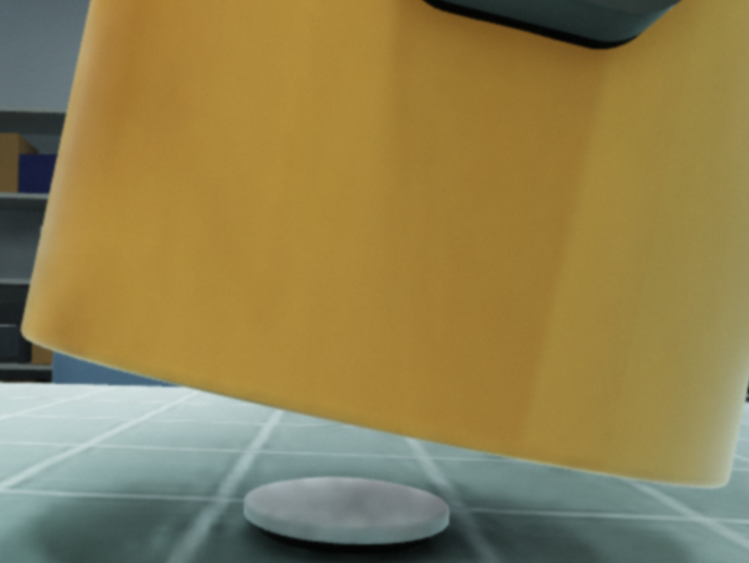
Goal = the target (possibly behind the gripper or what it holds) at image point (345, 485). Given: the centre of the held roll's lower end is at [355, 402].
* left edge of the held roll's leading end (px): [50, 337]
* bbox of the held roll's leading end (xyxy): [20, 336, 726, 492]
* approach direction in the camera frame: [-0.03, 1.00, 0.03]
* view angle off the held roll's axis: 87°
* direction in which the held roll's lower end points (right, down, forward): [-0.20, 0.98, -0.01]
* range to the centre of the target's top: 10.7 cm
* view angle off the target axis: 78°
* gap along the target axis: 11 mm
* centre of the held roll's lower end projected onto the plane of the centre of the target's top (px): [353, 480]
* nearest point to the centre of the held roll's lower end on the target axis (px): [347, 405]
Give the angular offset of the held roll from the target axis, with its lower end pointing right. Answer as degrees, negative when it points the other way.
-10
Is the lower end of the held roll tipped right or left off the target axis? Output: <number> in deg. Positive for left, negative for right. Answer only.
10
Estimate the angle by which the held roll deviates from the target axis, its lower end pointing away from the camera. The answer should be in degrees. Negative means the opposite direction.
-3
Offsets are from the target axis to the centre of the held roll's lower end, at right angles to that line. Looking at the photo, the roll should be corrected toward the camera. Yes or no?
Yes
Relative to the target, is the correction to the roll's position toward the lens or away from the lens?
Toward the lens
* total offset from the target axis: 4 mm
